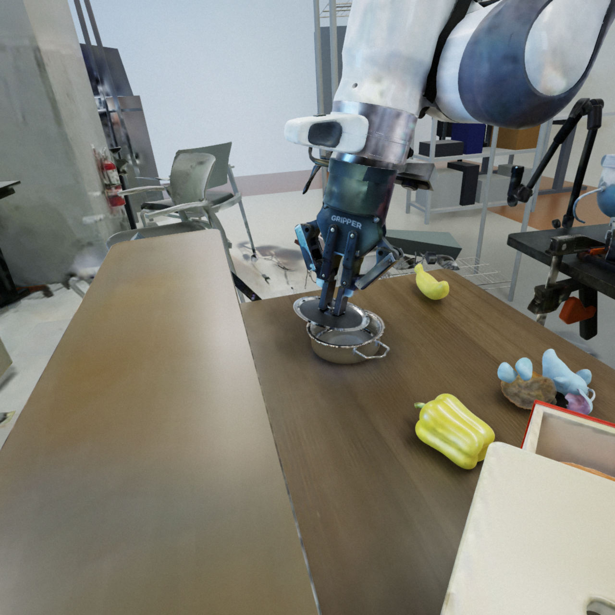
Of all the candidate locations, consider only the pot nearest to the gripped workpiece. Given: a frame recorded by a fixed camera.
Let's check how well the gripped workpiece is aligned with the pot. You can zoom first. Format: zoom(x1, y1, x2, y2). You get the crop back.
zoom(230, 160, 440, 370)
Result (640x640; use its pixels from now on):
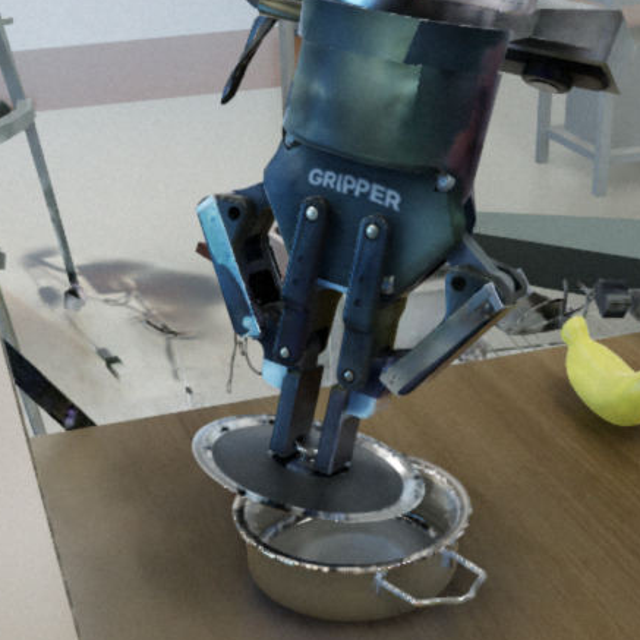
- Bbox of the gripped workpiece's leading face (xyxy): [193, 418, 421, 525]

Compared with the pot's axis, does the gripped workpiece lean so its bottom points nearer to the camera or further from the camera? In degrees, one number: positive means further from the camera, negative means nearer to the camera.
-4.4
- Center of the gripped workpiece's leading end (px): [307, 467]
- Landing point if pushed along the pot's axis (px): [308, 501]
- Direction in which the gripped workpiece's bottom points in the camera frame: [-0.17, 0.90, 0.41]

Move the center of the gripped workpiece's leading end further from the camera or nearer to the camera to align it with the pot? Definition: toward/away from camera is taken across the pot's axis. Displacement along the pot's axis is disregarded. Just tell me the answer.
Nearer
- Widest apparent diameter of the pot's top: 238 px
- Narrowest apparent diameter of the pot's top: 121 px

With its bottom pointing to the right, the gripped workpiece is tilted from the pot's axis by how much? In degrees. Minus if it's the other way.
-13.2

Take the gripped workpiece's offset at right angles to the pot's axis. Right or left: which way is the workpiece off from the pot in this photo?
It's off to the left.

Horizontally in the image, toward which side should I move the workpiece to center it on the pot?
The right.
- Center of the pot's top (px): [350, 503]
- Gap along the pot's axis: 16.3 mm
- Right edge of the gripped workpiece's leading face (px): [421, 488]
